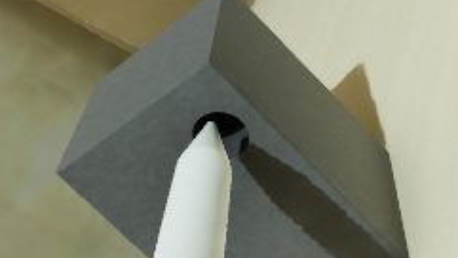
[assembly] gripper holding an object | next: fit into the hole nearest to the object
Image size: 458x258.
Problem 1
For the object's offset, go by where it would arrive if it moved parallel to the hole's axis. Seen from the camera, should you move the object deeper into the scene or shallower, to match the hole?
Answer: Deeper

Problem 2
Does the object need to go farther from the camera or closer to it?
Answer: Farther from the camera, by 3 mm.

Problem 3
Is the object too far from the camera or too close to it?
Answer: Too close to the camera, by 3 mm.

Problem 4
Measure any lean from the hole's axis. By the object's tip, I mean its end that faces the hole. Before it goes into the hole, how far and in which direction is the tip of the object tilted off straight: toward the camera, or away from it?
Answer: 10° away from the camera

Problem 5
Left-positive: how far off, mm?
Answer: 2 mm

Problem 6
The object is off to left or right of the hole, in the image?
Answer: Left

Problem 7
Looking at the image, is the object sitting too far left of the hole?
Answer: Yes
